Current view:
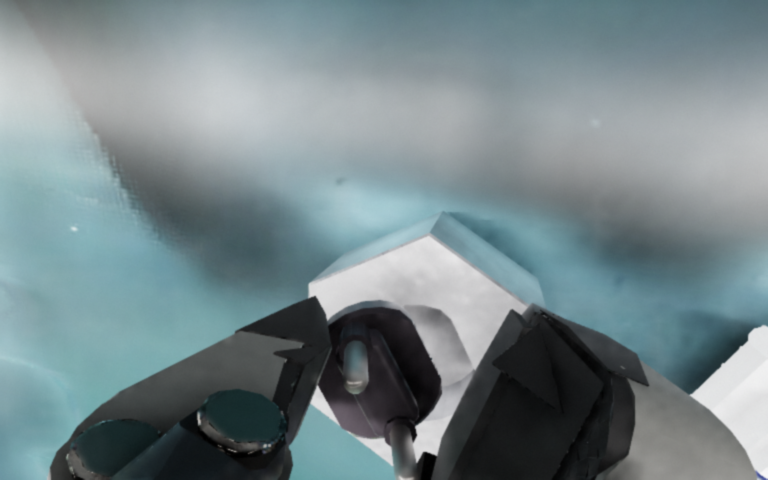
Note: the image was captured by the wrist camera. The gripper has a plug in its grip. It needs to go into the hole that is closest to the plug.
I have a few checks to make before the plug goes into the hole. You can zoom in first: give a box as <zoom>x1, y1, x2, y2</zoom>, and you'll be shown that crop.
<zoom>210, 100, 590, 480</zoom>
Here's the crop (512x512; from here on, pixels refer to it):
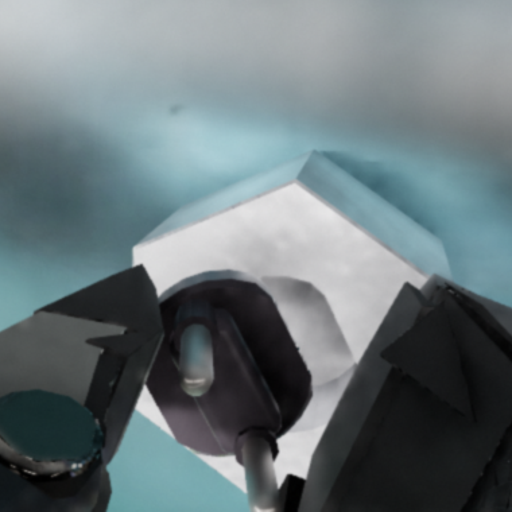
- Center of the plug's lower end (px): [223, 353]
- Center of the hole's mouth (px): [278, 356]
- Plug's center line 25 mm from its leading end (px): [231, 438]
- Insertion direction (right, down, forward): [0.23, -0.23, 0.95]
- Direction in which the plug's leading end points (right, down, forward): [-0.06, -0.15, 0.99]
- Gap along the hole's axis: 20.0 mm
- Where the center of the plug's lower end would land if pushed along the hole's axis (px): [248, 303]

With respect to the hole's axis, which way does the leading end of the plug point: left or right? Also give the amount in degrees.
Left, 14°

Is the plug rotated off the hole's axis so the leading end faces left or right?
Left

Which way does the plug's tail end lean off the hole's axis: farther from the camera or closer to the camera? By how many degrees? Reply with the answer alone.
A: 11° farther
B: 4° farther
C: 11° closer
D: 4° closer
C

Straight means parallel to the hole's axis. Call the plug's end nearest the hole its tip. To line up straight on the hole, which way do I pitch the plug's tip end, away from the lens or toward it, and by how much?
Toward the lens, 11°

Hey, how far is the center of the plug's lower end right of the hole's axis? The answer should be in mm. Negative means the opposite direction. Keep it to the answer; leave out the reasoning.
-9.2

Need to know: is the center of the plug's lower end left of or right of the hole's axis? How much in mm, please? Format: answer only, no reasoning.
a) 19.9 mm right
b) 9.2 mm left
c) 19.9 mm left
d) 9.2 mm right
b

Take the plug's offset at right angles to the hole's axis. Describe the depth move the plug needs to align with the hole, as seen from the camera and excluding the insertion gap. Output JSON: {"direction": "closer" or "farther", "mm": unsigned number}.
{"direction": "farther", "mm": 8.0}

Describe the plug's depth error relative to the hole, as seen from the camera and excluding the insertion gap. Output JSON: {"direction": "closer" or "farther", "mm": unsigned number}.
{"direction": "closer", "mm": 8.0}
